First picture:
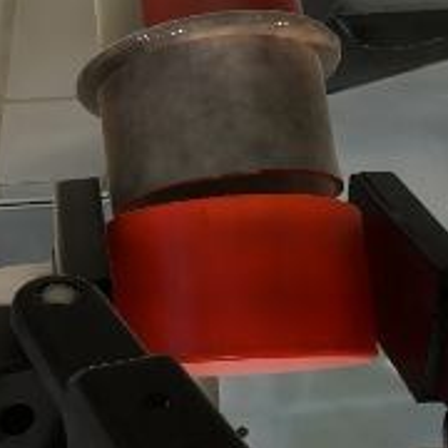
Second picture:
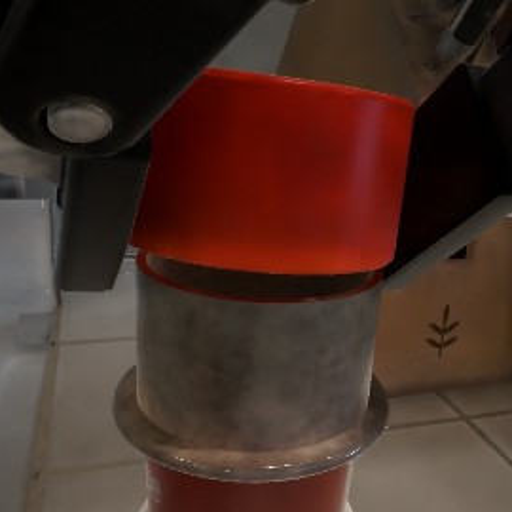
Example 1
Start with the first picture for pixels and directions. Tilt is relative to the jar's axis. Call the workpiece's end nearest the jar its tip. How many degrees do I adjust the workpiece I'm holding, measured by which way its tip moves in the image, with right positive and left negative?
-3.8°
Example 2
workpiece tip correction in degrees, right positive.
-3.8
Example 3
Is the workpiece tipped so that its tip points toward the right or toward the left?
Its tip points toward the right.
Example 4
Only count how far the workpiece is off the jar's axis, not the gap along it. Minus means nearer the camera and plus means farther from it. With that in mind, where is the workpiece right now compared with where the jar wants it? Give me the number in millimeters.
+2.3 mm
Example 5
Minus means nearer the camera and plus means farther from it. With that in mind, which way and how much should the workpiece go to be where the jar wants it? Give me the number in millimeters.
-2.3 mm
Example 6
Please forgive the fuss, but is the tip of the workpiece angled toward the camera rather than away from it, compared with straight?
Yes
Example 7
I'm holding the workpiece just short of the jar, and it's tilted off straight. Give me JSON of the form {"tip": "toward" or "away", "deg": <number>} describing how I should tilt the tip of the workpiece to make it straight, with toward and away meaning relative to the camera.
{"tip": "away", "deg": 2.3}
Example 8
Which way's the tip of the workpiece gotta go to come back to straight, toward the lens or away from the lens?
Away
